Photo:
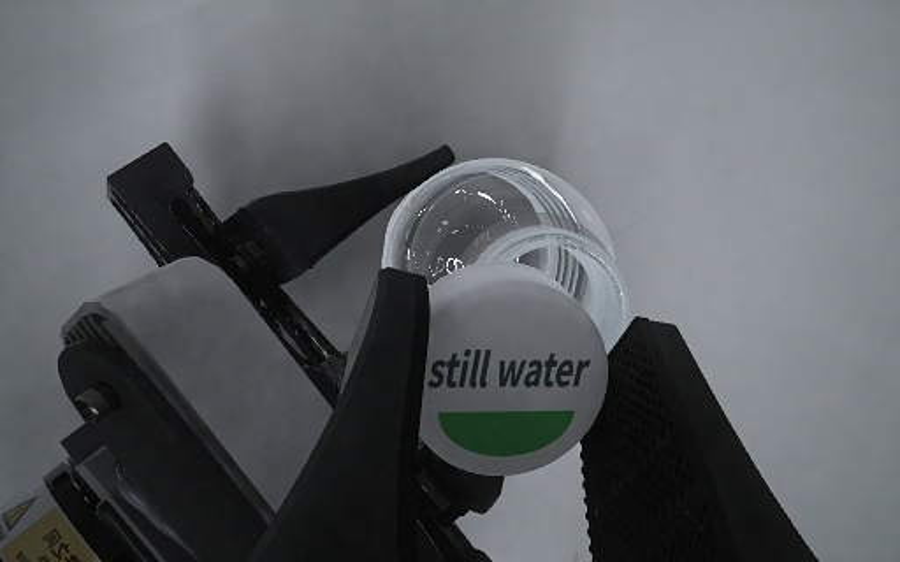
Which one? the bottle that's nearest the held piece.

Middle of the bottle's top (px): (555, 312)

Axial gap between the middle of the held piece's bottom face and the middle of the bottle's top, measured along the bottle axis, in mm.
Hard to tell from nearly end-on: probably 0 to 9 mm. A side view would settle it.
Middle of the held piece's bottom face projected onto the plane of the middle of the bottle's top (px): (490, 351)

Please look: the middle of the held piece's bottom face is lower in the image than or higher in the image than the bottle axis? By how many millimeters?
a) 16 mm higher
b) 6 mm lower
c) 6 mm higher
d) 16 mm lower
b

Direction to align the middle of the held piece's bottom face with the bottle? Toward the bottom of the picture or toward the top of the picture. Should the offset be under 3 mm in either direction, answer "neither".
Up

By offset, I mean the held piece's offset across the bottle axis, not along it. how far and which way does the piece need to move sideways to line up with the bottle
11 mm right

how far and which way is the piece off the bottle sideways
11 mm left

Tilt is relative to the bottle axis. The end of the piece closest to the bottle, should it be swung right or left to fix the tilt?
It should be swung right.

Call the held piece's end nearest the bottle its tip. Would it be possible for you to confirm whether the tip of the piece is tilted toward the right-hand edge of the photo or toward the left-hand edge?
It is tilted toward the left-hand edge.

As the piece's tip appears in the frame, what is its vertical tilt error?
Tip tilted up
